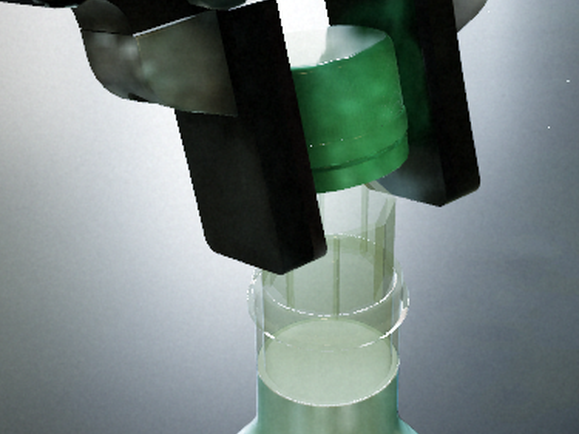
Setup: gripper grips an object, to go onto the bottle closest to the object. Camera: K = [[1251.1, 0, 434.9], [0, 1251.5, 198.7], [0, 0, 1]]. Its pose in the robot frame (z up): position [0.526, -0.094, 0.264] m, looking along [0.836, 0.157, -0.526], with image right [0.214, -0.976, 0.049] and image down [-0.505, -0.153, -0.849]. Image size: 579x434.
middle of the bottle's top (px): (328, 202)
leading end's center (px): (327, 164)
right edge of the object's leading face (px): (409, 151)
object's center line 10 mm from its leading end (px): (315, 101)
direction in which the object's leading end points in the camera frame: [0.13, 0.92, 0.37]
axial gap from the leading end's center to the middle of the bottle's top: 6.4 mm
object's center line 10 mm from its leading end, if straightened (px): (327, 105)
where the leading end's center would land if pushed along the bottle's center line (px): (326, 200)
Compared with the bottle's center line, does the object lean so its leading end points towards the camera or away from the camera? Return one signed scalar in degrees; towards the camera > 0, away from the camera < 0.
11
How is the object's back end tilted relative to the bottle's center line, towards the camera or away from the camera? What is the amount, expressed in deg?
away, 11°
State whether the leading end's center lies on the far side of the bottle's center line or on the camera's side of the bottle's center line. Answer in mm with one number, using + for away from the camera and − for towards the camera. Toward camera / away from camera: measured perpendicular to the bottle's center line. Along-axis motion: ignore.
0.6
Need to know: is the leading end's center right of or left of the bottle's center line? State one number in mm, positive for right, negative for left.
-0.3
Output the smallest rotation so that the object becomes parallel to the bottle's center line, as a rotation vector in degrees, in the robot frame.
[12, -8, 0]
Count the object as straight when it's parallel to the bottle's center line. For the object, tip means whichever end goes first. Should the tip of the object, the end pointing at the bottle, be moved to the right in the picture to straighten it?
No
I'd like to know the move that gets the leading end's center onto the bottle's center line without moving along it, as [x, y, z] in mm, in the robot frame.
[-0.5, -0.4, 0.0]
